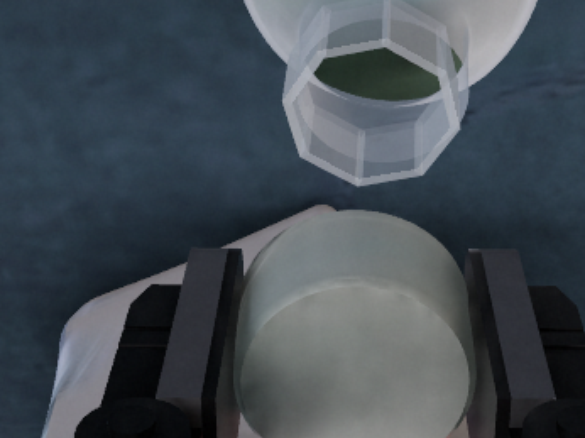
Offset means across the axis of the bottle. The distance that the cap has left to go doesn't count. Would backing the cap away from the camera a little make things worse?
Yes
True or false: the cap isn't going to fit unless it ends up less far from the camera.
True
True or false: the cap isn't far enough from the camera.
False
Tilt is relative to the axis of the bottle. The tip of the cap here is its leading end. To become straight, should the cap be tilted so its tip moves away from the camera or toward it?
It should be tilted so its tip moves toward the camera.
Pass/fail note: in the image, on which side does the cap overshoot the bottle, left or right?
Left
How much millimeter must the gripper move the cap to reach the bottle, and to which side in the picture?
1.0 mm to the right
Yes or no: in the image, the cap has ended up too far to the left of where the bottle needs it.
Yes
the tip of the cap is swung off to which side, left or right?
left
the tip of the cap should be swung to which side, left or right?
right
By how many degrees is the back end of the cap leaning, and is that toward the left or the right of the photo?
3°, toward the right.
